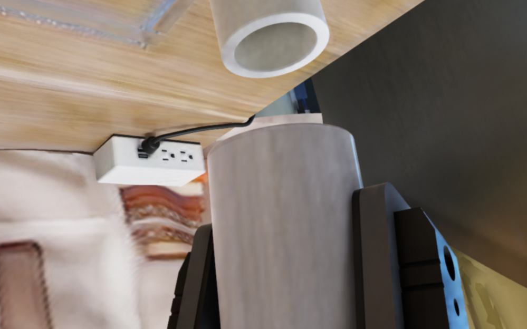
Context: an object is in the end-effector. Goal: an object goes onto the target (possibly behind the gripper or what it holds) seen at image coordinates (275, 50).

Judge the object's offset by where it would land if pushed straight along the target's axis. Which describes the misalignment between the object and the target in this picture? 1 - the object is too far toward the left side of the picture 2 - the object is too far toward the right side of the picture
1

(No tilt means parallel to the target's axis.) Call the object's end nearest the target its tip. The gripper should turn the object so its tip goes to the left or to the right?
So the tip goes to the left.

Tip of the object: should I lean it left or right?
Left.

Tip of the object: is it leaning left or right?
Right.

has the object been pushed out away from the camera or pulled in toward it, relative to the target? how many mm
pushed out away from the camera, 2 mm

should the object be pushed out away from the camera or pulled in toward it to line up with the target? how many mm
pulled in toward the camera, 2 mm
